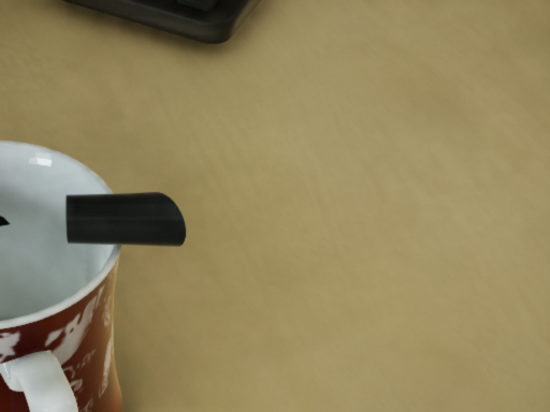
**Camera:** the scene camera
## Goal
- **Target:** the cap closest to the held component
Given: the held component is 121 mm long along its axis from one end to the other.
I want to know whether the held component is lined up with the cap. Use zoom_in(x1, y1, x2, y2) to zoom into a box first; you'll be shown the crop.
zoom_in(0, 180, 110, 290)
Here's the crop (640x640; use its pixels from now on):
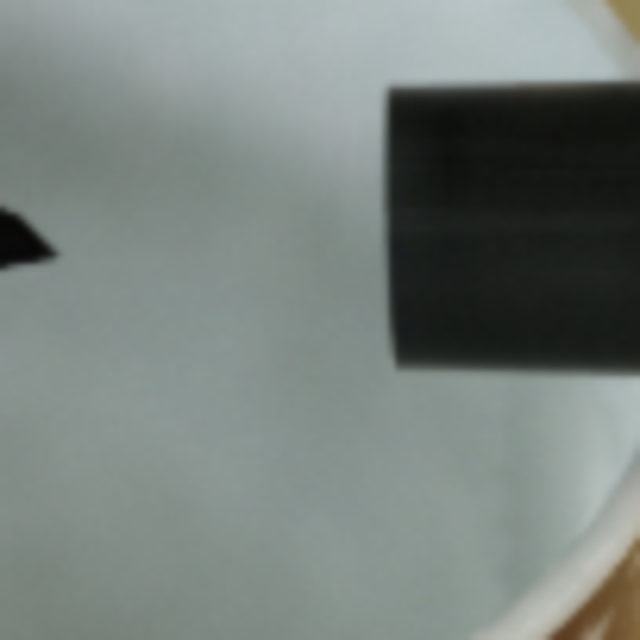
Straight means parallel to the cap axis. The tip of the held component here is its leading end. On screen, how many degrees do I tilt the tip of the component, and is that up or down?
18°, up
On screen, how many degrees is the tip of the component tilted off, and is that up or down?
18°, down
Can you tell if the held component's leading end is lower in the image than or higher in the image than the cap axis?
Lower
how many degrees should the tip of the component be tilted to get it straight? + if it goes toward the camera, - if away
+12°
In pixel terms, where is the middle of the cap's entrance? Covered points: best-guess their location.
(390, 228)
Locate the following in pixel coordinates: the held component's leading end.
(62, 257)
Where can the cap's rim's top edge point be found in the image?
(388, 102)
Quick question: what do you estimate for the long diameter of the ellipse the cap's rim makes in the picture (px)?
248 px
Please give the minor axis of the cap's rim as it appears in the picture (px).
9 px
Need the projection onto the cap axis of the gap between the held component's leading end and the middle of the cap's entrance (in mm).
18.4 mm
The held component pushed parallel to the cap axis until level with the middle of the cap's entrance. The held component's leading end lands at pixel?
(393, 251)
